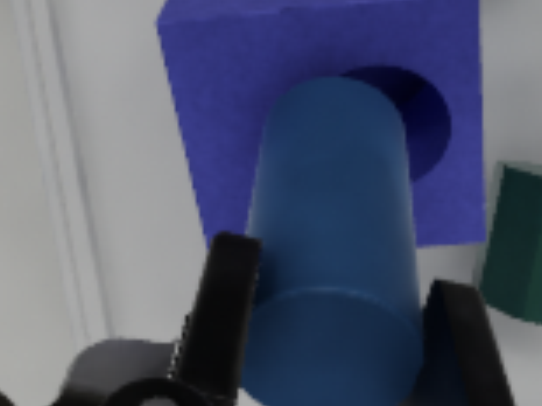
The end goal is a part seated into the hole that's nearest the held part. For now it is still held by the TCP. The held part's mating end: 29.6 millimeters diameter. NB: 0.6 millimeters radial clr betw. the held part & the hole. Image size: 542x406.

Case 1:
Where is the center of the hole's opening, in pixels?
(378, 130)
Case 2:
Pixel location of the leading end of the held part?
(333, 136)
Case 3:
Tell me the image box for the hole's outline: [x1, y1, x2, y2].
[306, 65, 451, 190]
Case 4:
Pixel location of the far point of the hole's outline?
(379, 190)
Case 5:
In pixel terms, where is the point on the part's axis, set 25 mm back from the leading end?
(331, 213)
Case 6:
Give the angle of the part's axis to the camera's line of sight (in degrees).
34.0
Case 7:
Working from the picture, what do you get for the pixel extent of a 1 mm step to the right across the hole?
4.7
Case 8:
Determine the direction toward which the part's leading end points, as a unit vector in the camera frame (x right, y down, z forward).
[0.05, -0.54, 0.84]
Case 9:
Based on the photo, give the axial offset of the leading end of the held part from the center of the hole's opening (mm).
4
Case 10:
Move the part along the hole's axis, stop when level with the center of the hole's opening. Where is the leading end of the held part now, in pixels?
(334, 127)
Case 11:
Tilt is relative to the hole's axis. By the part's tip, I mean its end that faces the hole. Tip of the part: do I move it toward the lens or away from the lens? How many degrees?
Away from the lens, 3.3°
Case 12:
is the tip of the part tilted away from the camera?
no
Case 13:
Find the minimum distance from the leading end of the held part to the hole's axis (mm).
9
